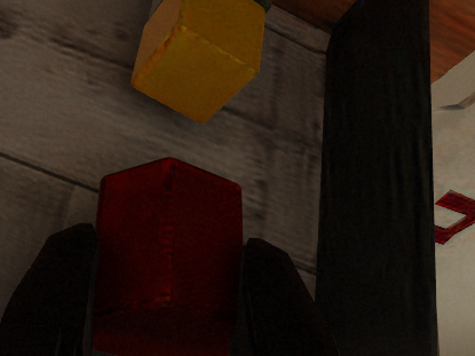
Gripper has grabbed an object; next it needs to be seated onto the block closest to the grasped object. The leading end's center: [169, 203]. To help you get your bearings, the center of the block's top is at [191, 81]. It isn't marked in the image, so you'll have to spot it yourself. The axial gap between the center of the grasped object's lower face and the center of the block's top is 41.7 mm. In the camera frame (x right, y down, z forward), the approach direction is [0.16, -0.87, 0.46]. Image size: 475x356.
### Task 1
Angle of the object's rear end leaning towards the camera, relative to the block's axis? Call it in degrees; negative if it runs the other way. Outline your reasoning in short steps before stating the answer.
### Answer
If it were straight, the object would be seen about 56° from end-on
It's seen about 55° from end-on
Its rear end leans 56 - 55 = 1° closer to the camera, so its leading end points farther from the camera
Answer: 1

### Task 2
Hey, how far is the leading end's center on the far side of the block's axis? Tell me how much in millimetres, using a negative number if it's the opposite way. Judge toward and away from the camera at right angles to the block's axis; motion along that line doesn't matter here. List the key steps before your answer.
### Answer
Leading end at [169, 203], block at [191, 81]
Gap along the axis ≈ 41.7 mm
Pushed straight on, it lands at [189, 93]
Its miss has a component of 12.3 px farther from the camera
Scale that way ≈ 2.4 px/mm
Offset = 12.3 / 2.4 = 5.1 mm
Answer: 5.1
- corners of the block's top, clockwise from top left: [177, 26], [258, 74], [203, 127], [129, 87]
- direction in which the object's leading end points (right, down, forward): [0.04, -0.88, 0.47]
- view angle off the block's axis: 45°
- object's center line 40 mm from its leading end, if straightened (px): [145, 335]
